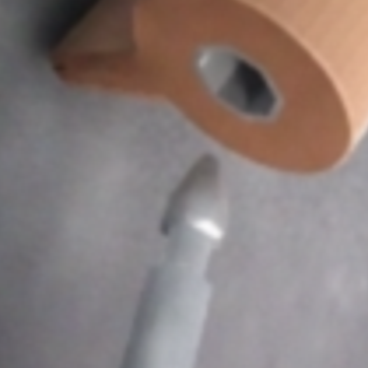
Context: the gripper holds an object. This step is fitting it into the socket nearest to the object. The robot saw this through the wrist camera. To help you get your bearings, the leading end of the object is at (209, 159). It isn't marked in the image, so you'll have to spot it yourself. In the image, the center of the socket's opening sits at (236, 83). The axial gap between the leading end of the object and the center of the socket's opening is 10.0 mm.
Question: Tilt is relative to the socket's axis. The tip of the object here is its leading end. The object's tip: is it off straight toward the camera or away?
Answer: Away, by 15°.
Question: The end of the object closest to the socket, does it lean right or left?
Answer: It leans left.
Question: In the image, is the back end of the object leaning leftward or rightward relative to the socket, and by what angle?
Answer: Rightward, 18°
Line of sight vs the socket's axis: 60°
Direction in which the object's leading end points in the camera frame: [0.22, -0.70, 0.68]
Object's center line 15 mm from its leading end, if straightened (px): (135, 255)
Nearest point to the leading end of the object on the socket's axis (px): (191, 140)
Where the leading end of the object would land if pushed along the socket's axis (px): (254, 102)
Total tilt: 23°
